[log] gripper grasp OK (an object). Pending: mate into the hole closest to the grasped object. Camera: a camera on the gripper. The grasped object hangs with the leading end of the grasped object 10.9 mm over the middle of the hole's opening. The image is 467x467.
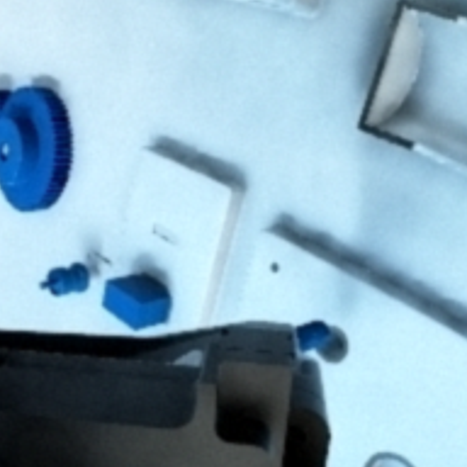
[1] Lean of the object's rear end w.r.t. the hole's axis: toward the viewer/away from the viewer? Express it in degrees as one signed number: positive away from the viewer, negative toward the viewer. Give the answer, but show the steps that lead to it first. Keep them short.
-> Leading end at [320, 332]
10 mm back along its center line: [298, 340]
If it were straight, that would be at [301, 339]
The difference has a component of 3.4 px away from the viewer
At about 2.77 px/mm, that's 3.4 / 2.77 = 1.2 mm
Its rear end leans asin(1.2 / 10) = 7° that way, so its leading end points toward the viewer
Final answer: 7

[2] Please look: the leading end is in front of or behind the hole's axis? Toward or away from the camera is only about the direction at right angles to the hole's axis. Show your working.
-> Leading end at [320, 332], hole at [331, 344]
Gap along the axis ≈ 10.9 mm
Pushed straight in, it lands at [338, 325]
Its miss has a component of 14.2 px toward the viewer
Scale that way ≈ 2.61 px/mm
Offset = 14.2 / 2.61 = 5.4 mm
Final answer: in front
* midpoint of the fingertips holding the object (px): [267, 350]
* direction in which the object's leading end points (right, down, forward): [0.67, -0.25, 0.69]
